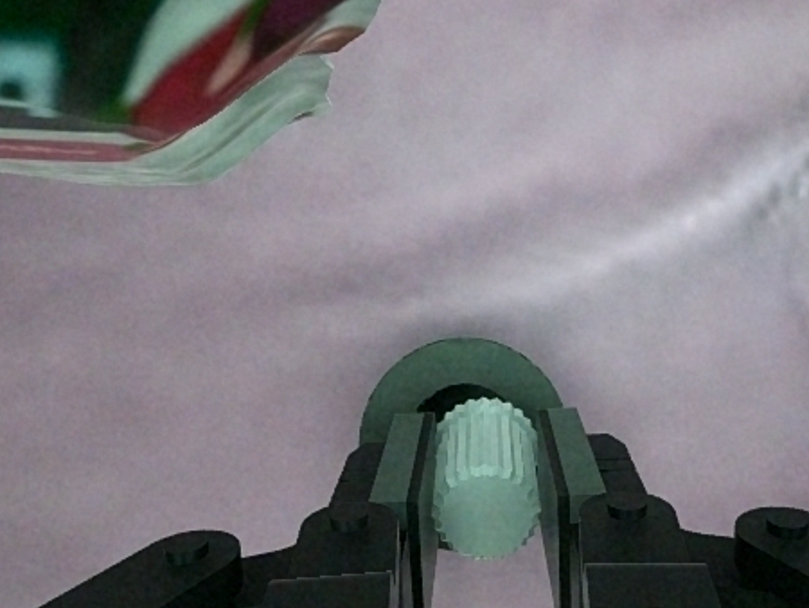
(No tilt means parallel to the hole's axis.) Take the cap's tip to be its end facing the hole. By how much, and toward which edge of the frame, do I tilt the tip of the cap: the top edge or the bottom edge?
23° toward the bottom edge

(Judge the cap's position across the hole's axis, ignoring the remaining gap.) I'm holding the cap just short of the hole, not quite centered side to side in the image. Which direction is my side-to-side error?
Rightward.
